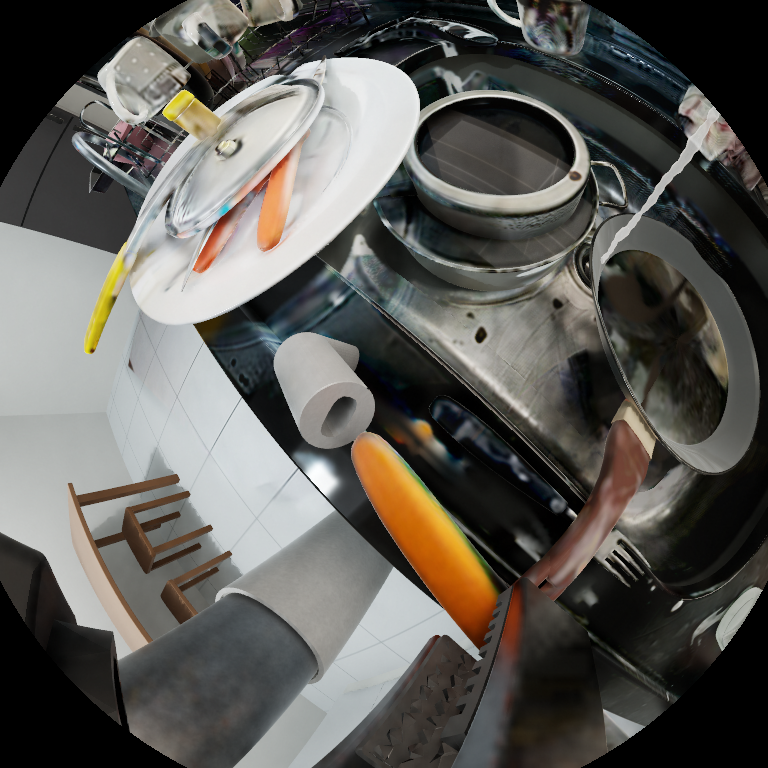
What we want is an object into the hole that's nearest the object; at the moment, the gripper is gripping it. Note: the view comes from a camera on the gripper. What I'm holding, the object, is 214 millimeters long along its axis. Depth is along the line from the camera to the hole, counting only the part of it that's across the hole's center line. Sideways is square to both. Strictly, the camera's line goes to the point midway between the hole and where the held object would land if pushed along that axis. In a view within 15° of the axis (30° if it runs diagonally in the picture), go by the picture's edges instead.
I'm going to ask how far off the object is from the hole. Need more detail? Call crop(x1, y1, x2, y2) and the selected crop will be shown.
crop(220, 350, 490, 620)
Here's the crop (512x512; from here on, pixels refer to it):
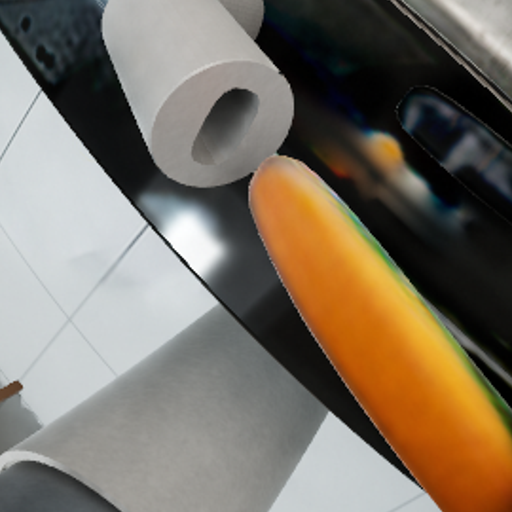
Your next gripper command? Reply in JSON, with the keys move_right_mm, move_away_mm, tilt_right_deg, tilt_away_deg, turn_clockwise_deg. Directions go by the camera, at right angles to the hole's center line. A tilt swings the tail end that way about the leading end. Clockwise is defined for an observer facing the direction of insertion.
{"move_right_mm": -1.9, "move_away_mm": -5.6, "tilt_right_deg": 0, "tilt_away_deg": 1, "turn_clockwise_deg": 0}
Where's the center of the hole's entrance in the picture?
(225, 128)
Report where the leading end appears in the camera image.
(266, 173)
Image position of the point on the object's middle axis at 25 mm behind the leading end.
(334, 270)
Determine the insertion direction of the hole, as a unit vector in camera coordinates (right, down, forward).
[-0.48, -0.49, 0.73]
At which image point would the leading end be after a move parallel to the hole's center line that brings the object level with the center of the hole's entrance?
(244, 140)
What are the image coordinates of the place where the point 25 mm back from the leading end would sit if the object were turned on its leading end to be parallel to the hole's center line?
(335, 271)
